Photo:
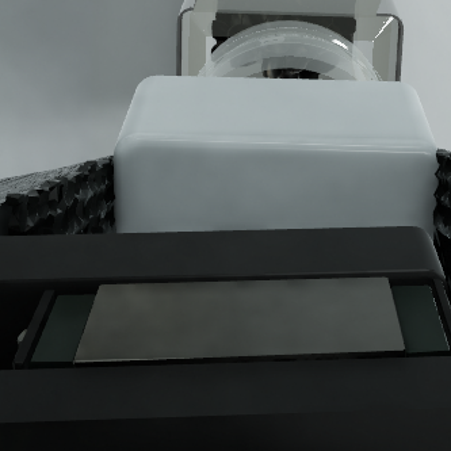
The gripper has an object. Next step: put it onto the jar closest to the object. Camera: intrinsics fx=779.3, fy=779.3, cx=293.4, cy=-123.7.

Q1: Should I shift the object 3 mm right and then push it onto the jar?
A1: Yes. It's already straight, so go ahead.

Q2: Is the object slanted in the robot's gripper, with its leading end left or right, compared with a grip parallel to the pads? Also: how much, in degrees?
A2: 0.7° right

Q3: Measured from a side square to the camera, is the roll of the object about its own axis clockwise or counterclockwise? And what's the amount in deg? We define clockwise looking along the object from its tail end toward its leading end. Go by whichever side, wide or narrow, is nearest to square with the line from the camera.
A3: 1.4° clockwise

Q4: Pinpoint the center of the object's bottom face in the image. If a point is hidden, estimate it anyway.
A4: x=273, y=204

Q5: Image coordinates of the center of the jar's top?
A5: x=287, y=158

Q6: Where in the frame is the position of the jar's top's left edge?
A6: x=177, y=158

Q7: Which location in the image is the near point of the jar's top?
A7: x=288, y=55

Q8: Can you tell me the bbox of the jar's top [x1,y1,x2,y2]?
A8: [179, 57, 394, 254]

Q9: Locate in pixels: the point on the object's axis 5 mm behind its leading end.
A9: x=273, y=219

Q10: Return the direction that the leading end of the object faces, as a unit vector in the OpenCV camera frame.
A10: [-0.02, -0.21, 0.98]

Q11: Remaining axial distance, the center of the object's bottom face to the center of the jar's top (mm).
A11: 17 mm

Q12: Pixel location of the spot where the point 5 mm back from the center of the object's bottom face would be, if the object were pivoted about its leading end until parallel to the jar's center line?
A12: x=273, y=218

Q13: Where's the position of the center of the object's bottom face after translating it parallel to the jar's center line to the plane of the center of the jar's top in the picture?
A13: x=274, y=161

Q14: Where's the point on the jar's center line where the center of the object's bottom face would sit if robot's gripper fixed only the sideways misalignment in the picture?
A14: x=287, y=201
